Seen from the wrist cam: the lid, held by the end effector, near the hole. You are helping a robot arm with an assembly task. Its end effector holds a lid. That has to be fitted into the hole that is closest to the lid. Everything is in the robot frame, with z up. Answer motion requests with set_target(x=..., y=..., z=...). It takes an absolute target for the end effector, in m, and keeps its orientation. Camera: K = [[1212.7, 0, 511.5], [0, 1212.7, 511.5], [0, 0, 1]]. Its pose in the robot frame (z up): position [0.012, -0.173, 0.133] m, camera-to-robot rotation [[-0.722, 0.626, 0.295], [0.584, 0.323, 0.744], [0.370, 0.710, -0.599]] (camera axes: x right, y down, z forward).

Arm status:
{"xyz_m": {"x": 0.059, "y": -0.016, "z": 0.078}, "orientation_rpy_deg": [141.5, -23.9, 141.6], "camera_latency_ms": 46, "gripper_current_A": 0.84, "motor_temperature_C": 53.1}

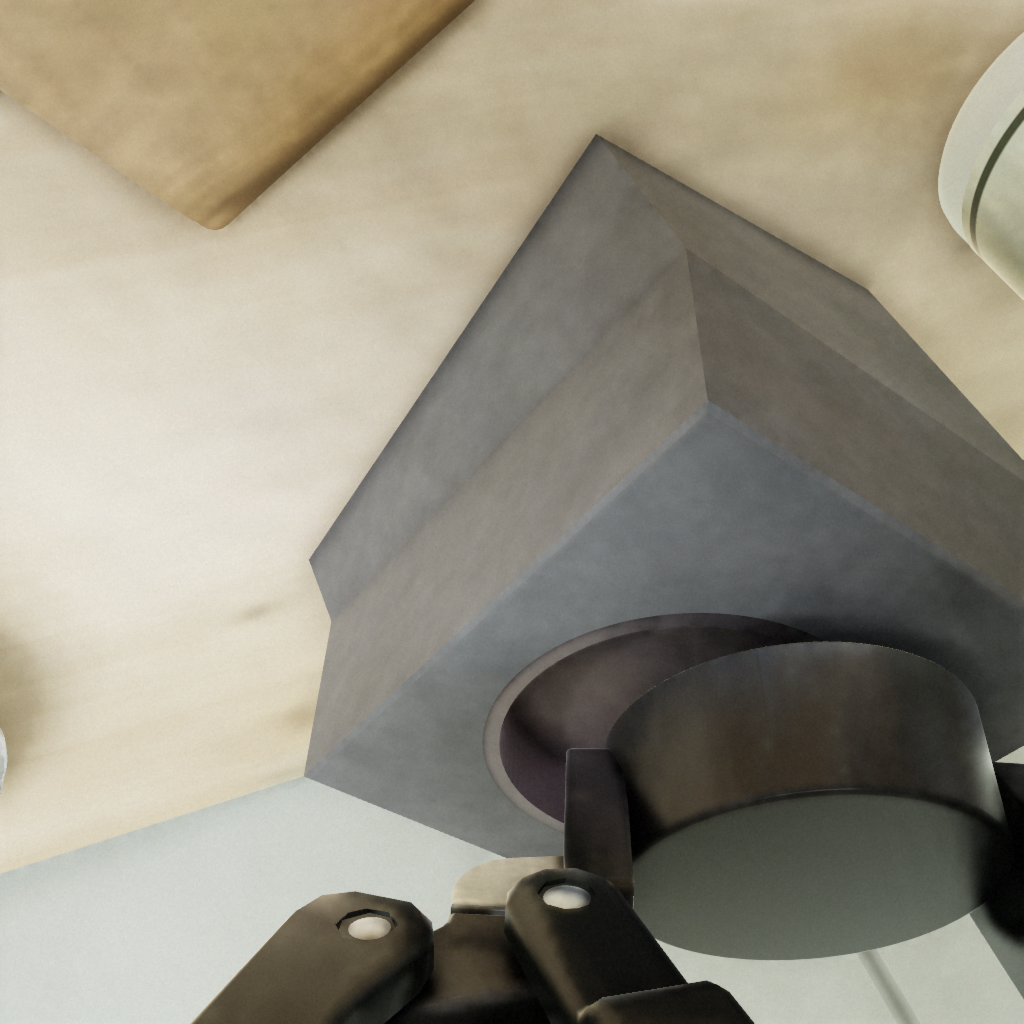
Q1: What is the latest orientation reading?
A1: [141.5, -23.9, 141.6]
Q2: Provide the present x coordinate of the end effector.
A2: 0.059 m
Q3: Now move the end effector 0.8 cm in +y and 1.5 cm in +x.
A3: set_target(x=0.074, y=-0.008, z=0.078)
